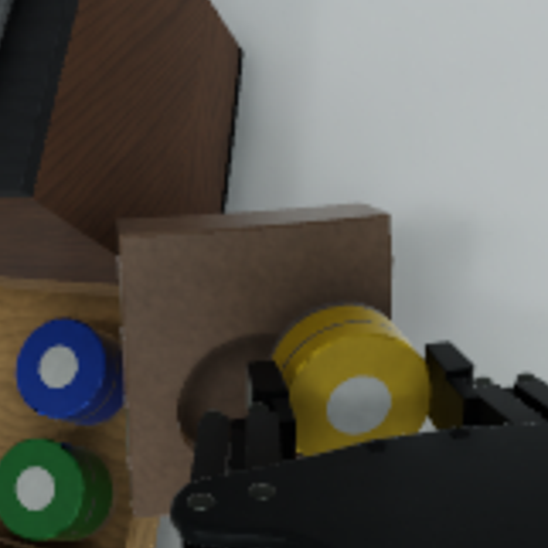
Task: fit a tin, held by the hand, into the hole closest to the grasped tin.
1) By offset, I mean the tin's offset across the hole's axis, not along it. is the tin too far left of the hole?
no
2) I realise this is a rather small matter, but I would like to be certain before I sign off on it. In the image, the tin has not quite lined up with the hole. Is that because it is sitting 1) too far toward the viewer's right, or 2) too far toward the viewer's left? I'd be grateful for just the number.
1
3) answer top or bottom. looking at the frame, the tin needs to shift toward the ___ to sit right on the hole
bottom
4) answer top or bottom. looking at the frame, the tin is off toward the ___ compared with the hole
top
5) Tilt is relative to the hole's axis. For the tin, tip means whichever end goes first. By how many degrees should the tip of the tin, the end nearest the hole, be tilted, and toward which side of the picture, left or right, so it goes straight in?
5° to the left
